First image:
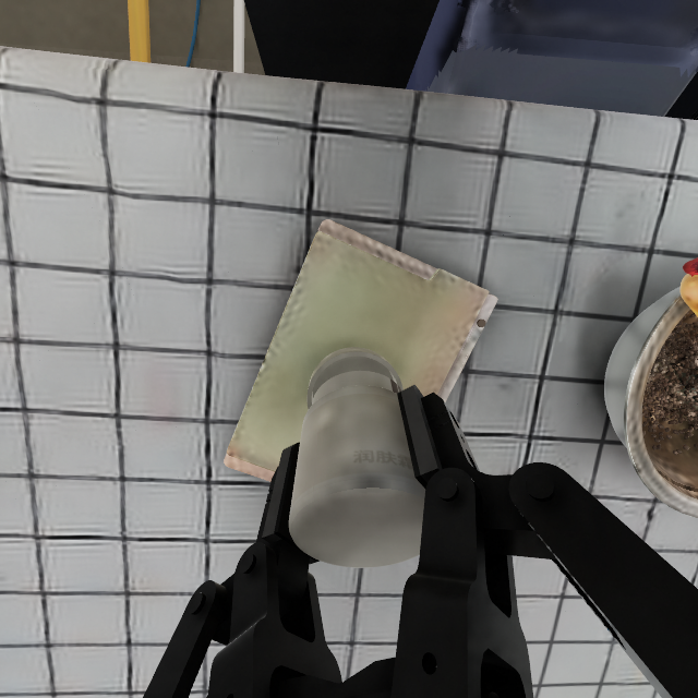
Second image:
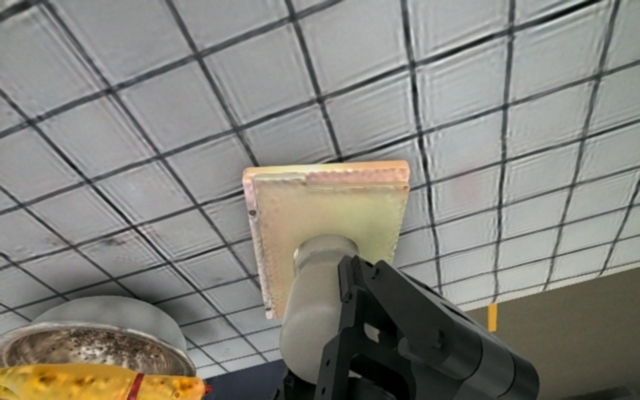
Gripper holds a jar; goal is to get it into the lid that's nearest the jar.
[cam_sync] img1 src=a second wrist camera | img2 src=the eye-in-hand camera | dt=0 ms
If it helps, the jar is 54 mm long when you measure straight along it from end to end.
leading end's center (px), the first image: (359, 408)
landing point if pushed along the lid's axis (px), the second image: (328, 272)
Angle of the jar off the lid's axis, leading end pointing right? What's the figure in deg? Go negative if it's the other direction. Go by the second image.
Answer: 4
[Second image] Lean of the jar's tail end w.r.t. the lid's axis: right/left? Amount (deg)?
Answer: left, 4°
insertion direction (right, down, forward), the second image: [-0.08, -0.61, 0.79]
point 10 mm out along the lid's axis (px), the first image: (357, 407)
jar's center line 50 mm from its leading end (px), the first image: (366, 522)
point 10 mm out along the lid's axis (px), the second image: (330, 284)
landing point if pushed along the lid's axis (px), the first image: (356, 399)
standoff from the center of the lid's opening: 10.8 mm
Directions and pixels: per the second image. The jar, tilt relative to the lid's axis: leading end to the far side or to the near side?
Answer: far side
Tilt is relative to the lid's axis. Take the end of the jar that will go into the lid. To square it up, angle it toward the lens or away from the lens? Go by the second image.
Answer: Toward the lens
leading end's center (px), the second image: (329, 285)
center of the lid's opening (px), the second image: (328, 272)
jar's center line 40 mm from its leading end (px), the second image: (328, 328)
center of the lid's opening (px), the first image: (355, 399)
